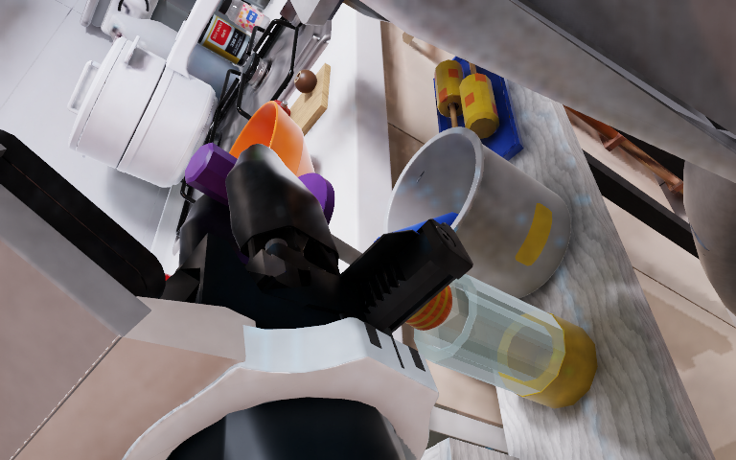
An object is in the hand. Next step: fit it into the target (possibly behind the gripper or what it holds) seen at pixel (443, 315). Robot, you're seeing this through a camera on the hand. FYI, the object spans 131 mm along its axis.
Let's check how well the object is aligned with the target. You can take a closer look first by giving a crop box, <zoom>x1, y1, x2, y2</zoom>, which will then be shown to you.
<zoom>250, 140, 570, 460</zoom>
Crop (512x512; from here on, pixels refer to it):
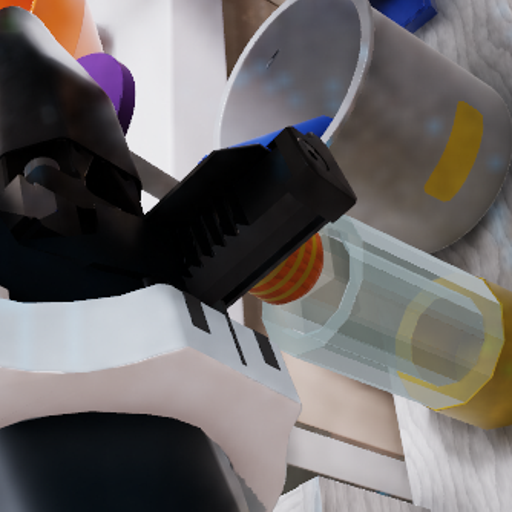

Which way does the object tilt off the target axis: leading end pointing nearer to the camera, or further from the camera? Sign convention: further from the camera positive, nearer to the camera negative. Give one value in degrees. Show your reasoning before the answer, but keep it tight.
Leading end at (294, 267)
50 mm back along its center line: (178, 196)
If it were straight, that would be at (154, 207)
The difference has a component of 14.7 px nearer to the camera
At about 1.68 px/mm, that's 14.7 / 1.68 = 8.8 mm
Its back end leans asin(8.8 / 50) = 10° that way, so its leading end points further from the camera
Final answer: 10

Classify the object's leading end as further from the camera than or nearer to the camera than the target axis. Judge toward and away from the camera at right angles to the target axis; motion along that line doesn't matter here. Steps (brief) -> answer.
Leading end at (294, 267), target at (309, 281)
Gap along the axis ≈ 13.5 mm
Pushed straight in, it lands at (328, 282)
Its miss has a component of 17.7 px nearer to the camera
Scale that way ≈ 2.03 px/mm
Offset = 17.7 / 2.03 = 8.7 mm
Final answer: nearer

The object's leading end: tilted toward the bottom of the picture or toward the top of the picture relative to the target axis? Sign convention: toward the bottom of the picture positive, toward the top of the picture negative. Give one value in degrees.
6
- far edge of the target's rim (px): (279, 268)
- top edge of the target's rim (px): (330, 229)
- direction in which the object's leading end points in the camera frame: [0.68, 0.45, 0.58]
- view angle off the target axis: 53°
